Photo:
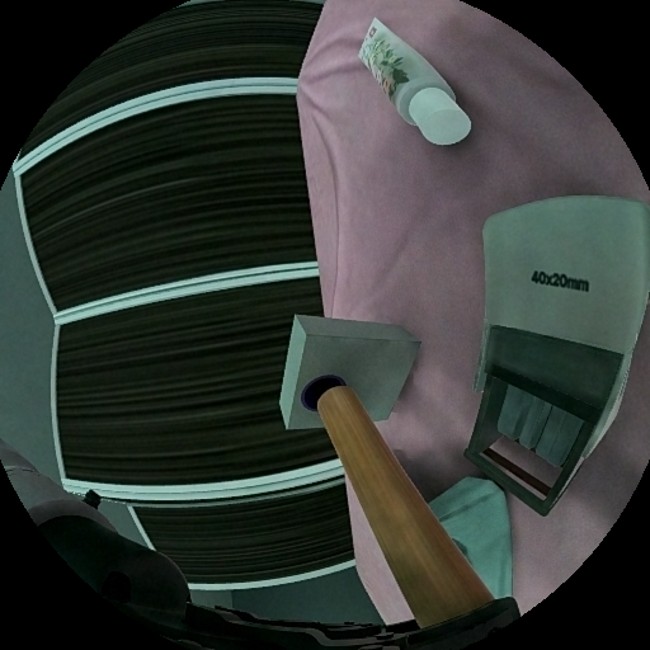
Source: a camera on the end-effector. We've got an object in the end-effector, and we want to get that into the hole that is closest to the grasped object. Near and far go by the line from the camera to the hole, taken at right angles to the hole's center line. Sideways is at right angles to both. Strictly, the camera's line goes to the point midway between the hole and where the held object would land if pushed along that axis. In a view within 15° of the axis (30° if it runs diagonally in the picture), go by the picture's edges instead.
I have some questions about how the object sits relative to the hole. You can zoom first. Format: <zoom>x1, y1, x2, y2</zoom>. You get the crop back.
<zoom>260, 340, 460, 540</zoom>
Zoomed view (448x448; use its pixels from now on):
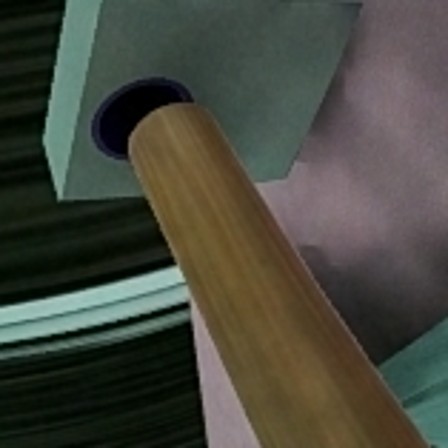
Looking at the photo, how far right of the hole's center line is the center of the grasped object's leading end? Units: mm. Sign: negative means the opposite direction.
5
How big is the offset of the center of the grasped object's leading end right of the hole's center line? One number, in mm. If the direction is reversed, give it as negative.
5
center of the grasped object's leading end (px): (171, 135)
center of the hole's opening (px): (144, 121)
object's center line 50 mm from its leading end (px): (242, 270)
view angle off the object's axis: 47 degrees
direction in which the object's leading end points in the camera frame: [-0.29, -0.40, 0.87]
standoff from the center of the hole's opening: 8 mm
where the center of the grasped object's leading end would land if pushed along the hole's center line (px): (161, 117)
